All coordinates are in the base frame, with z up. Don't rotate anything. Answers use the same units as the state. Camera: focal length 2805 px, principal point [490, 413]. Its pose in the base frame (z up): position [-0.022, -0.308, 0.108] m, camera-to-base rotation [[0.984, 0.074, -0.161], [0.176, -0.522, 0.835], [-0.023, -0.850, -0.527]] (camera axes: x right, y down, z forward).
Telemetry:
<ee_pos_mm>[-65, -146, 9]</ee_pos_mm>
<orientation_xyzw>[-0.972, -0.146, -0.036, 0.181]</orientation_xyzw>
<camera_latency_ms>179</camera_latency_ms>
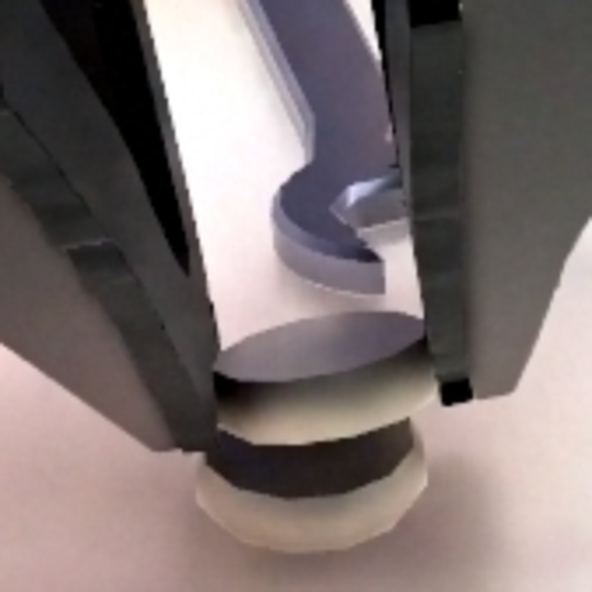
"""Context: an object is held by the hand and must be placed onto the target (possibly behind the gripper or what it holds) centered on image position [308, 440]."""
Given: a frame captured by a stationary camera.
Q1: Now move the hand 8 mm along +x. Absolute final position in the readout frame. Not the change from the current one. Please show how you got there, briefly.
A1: Now at [-65, -146, 9]
Move by [8, 0, 0]
x: -65 + 8 = -57
y: -146 + 0 = -146
z: 9 + 0 = 9
=> [-57, -146, 9]
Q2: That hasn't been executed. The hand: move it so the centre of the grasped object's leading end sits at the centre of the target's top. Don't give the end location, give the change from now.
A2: [-2, 1, -4]
